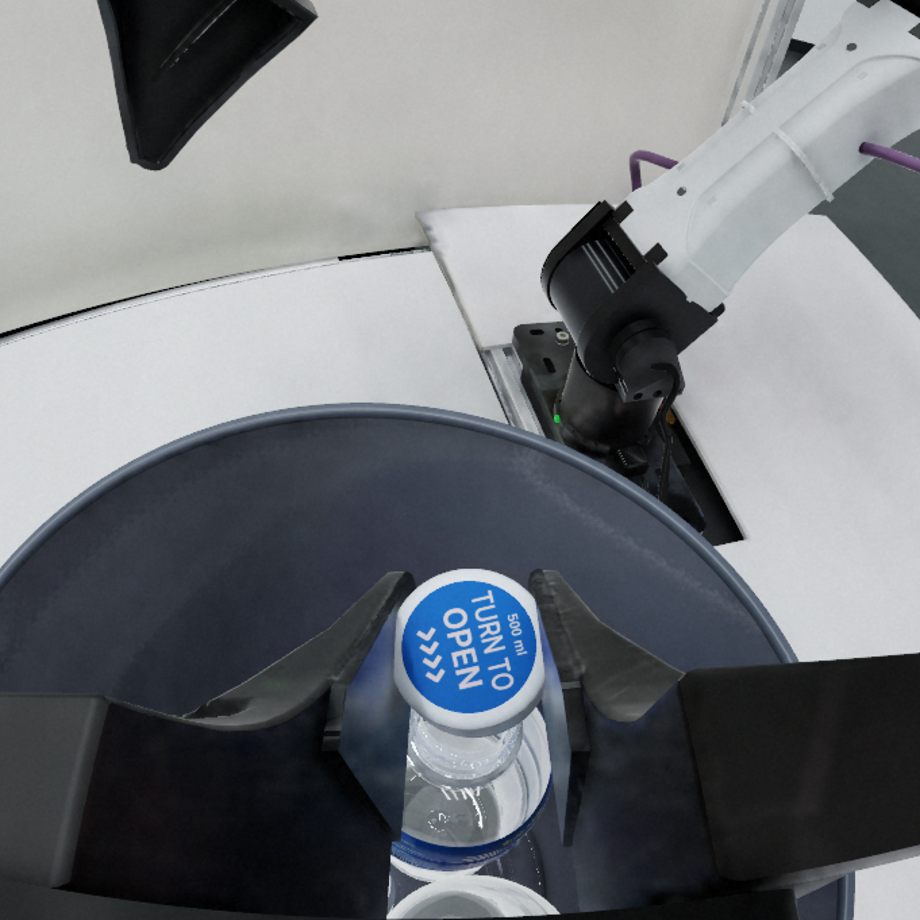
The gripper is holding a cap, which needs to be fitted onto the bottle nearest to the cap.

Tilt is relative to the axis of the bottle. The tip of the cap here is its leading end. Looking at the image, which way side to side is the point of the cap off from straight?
Right
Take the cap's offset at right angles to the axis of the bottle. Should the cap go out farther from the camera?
No
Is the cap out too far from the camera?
Yes
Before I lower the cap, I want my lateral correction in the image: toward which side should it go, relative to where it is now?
The right.
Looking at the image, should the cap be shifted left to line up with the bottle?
No
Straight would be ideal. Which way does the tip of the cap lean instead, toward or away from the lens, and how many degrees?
Away from the lens, 12.7°
